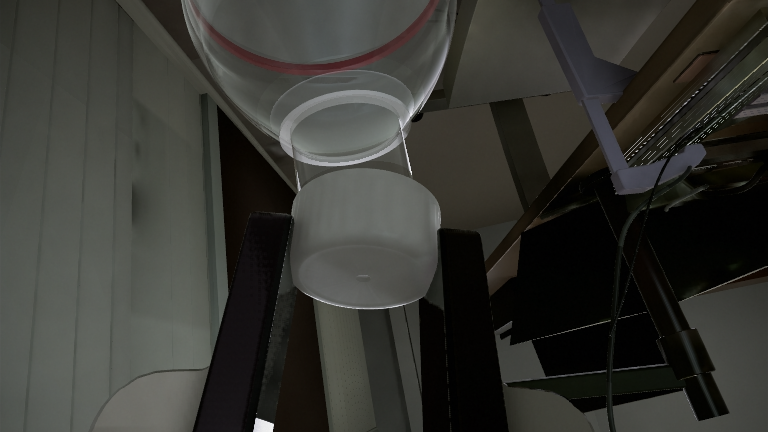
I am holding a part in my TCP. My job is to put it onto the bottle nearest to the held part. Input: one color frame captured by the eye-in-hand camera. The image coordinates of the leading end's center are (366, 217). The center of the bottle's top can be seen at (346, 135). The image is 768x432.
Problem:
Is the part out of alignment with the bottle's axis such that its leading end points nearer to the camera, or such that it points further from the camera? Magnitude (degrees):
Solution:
further, 15°
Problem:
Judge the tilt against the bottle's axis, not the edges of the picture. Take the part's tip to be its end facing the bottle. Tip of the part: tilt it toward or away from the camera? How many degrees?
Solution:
Toward, 15°
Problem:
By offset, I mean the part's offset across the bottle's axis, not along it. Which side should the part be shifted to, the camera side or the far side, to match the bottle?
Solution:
The far side, 6.9 mm.
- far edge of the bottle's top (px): (352, 166)
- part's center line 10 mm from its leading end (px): (364, 263)
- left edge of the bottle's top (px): (280, 147)
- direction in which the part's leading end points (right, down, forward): [0.02, -0.81, 0.58]
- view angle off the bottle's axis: 59°
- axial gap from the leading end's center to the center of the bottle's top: 22.0 mm
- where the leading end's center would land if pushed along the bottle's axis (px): (348, 117)
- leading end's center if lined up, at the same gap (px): (363, 230)
